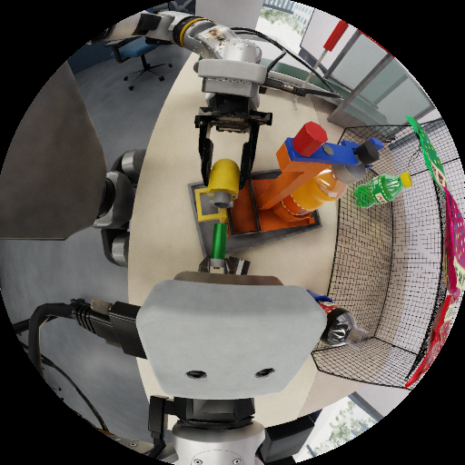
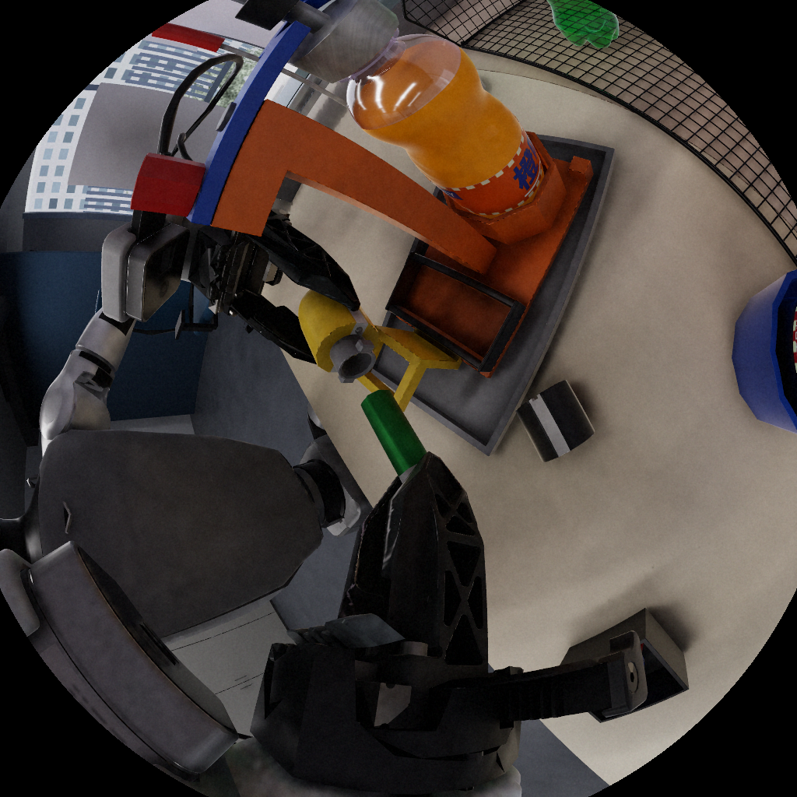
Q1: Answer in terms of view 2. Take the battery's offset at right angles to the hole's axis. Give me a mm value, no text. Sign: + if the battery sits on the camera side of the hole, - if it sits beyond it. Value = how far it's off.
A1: 3

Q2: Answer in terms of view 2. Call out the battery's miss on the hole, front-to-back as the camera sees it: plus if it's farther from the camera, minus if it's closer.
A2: -3 mm

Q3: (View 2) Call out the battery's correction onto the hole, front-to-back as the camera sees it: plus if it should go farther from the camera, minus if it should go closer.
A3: +3 mm
